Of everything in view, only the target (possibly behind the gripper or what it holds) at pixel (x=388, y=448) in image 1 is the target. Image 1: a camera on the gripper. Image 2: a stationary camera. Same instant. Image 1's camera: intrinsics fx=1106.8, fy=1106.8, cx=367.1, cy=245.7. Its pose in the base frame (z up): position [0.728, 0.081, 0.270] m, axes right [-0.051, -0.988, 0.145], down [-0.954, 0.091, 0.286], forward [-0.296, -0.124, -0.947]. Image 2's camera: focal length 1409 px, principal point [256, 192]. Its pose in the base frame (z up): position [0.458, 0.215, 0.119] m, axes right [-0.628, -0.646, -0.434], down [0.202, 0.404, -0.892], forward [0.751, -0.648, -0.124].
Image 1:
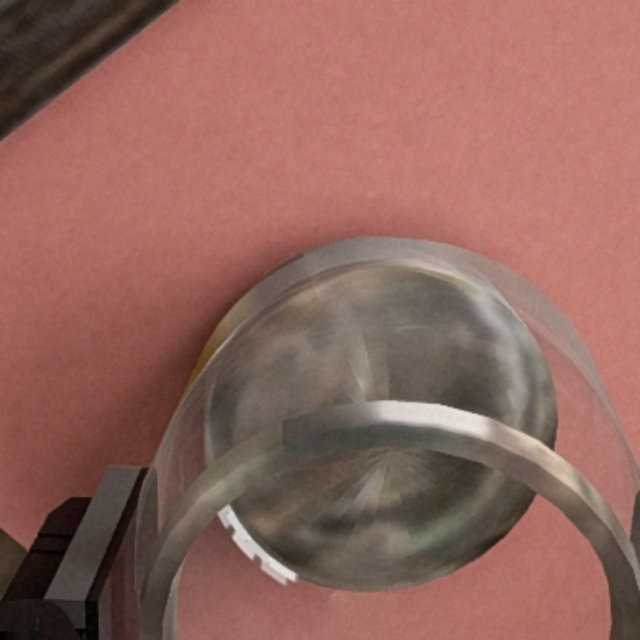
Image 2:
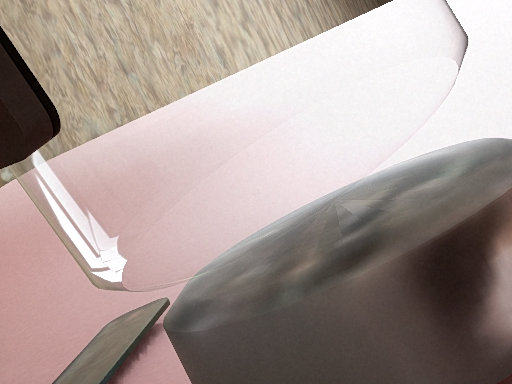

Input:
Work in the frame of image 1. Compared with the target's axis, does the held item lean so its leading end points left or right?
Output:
Right
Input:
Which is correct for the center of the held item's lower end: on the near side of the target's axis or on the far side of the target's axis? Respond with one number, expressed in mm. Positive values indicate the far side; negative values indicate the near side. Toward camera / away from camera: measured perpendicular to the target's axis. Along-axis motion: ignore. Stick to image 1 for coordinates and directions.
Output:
-7.0
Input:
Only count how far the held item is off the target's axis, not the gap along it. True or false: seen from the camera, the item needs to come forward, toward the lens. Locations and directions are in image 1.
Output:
False
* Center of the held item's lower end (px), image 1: [395, 432]
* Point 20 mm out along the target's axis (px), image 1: [407, 501]
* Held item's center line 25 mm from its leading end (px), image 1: [394, 502]
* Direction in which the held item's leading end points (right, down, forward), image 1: [0.03, -0.29, 0.96]
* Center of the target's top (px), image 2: [333, 203]
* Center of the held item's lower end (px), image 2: [285, 169]
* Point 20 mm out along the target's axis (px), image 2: [281, 95]
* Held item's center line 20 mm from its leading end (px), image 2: [221, 73]
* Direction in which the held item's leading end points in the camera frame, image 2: [0.55, 0.81, 0.23]
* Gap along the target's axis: 8.0 mm
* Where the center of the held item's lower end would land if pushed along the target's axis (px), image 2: [305, 210]
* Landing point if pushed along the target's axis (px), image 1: [388, 413]
